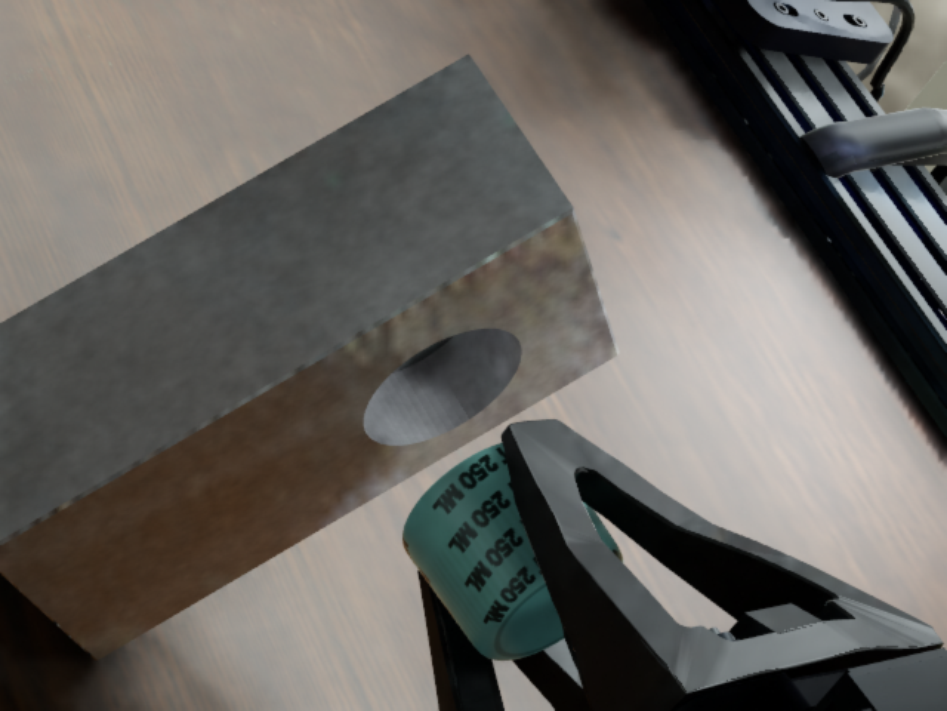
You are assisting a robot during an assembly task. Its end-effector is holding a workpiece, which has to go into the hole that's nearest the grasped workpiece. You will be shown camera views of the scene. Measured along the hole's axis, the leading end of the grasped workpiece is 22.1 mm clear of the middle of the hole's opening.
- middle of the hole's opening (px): (443,388)
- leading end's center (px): (475,494)
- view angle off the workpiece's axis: 64.1°
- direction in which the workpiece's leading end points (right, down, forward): [-0.52, -0.71, 0.48]
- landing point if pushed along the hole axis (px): (421,405)
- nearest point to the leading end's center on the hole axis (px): (498,477)
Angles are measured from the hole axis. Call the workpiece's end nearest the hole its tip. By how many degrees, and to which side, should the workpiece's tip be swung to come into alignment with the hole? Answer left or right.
3.5 degrees, right
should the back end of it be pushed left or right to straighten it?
left
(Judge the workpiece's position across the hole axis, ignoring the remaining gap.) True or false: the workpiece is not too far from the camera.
False
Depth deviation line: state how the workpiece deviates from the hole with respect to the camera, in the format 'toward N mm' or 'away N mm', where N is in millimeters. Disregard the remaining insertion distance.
away 1.2 mm
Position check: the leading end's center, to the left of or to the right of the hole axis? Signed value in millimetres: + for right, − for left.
-5.2
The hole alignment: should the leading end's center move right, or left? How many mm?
5.2 mm right
